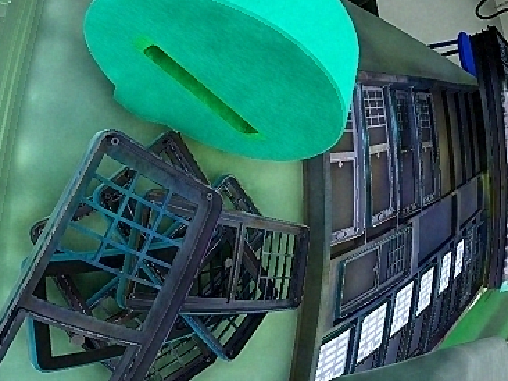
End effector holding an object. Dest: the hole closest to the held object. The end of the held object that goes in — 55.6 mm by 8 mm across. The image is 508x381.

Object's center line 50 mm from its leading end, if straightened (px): [93, 293]
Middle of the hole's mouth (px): [204, 94]
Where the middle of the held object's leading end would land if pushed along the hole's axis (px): [206, 89]
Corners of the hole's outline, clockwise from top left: [140, 51], [154, 44], [260, 133], [242, 134]
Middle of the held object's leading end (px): [168, 163]
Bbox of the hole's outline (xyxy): [140, 44, 260, 134]
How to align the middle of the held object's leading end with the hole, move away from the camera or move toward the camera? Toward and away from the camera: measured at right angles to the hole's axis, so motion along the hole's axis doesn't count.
Away
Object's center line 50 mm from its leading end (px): [104, 299]
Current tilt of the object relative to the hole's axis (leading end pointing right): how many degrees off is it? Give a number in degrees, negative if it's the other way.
-5
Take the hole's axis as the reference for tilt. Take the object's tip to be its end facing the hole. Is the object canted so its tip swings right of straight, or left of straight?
Left
